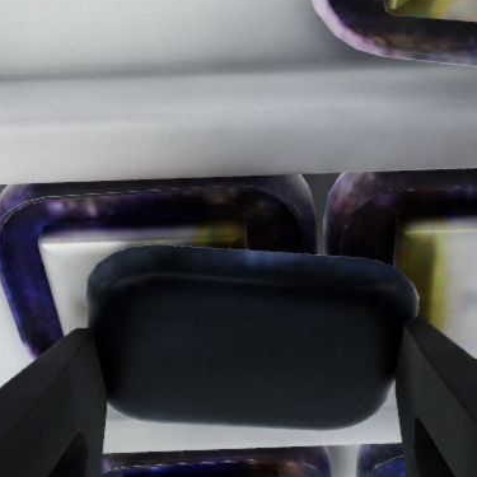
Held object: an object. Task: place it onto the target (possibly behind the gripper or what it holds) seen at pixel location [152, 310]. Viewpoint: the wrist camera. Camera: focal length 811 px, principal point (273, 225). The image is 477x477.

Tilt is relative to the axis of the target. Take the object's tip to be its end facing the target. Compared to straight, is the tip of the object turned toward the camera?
Yes
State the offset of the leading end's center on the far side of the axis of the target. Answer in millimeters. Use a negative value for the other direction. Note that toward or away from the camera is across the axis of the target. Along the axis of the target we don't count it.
+1.5
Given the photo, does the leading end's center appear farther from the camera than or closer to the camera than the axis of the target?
Farther
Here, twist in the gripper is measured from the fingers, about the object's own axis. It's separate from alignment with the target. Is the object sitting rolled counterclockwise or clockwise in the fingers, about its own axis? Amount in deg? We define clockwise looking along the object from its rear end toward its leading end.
7.2 deg clockwise
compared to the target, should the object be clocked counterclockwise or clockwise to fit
counterclockwise
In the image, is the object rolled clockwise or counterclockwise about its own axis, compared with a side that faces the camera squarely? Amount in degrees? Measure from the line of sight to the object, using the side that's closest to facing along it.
4.5 deg clockwise
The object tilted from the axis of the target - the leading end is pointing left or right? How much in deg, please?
1.2 deg left
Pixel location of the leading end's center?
(248, 342)
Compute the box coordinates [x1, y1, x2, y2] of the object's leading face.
[81, 238, 434, 423]
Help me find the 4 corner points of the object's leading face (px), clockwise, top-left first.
(81, 238), (434, 261), (378, 423), (94, 409)
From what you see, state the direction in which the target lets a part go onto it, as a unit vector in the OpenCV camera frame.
[-0.01, -0.59, 0.81]
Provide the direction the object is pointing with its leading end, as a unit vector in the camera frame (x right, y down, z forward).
[-0.01, -0.69, 0.73]
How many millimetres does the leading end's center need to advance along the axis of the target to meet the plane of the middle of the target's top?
3.6 mm
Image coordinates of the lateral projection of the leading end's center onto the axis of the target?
(149, 326)
